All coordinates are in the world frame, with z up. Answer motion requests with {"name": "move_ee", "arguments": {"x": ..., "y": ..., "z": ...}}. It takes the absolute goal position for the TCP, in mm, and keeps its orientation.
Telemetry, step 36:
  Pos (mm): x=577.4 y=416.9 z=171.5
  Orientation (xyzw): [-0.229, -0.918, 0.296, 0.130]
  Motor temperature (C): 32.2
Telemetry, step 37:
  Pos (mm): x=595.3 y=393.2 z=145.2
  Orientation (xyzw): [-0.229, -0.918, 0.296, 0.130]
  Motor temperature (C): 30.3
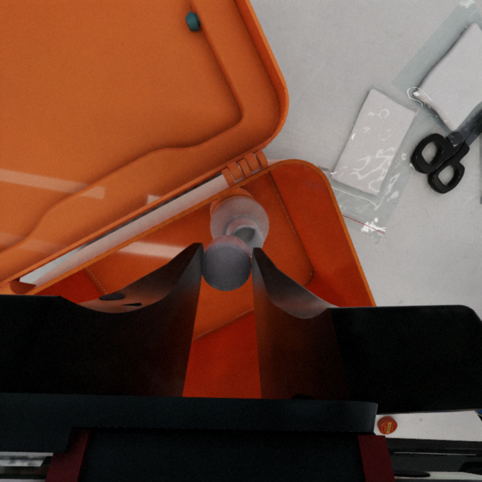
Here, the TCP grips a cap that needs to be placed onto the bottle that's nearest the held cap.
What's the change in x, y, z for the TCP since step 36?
x=17.9 y=-23.7 z=-26.3
